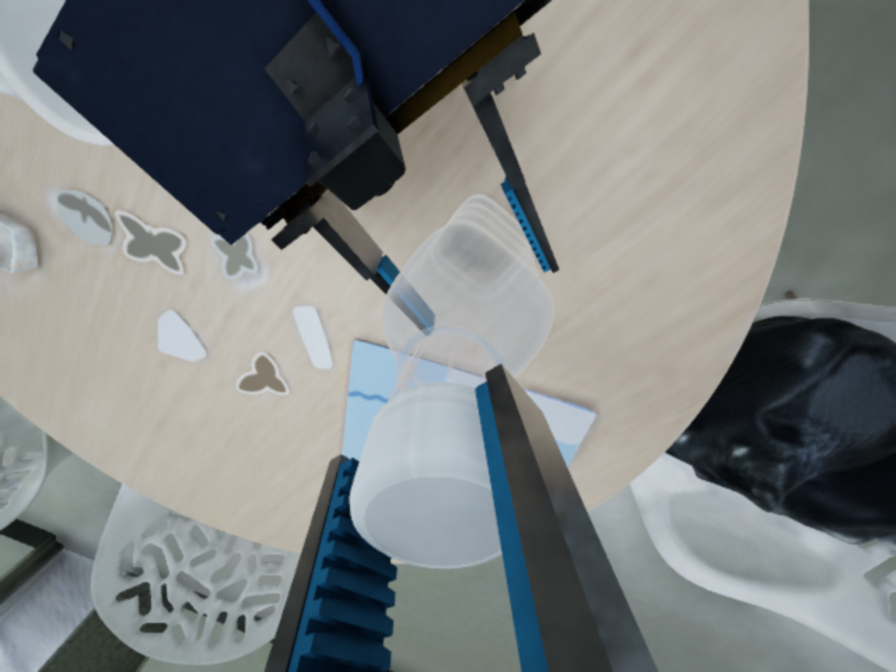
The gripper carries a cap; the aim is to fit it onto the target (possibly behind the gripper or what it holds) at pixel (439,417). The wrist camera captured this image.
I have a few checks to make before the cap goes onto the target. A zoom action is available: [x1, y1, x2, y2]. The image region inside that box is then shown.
[290, 270, 560, 540]
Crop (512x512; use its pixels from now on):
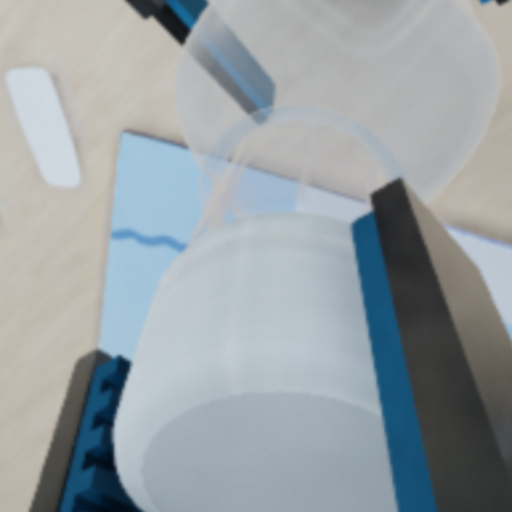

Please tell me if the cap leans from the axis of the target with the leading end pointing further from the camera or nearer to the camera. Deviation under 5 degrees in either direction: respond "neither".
neither

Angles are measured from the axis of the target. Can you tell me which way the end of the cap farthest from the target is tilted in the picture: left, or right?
Right

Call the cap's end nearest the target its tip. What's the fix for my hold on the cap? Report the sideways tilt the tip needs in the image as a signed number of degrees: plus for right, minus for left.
7°

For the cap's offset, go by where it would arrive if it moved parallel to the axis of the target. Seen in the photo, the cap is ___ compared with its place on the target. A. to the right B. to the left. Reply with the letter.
A

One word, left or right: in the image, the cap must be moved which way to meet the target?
left

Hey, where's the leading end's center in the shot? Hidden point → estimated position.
(292, 308)

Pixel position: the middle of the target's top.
(284, 279)

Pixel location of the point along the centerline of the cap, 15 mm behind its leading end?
(286, 418)

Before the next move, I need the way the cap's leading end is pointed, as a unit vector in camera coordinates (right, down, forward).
[0.03, -0.48, 0.88]

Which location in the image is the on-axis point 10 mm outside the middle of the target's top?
(270, 338)

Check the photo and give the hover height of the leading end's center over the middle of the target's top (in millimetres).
5

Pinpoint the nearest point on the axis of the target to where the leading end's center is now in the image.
(277, 307)

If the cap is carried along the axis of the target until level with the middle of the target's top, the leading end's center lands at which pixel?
(297, 280)
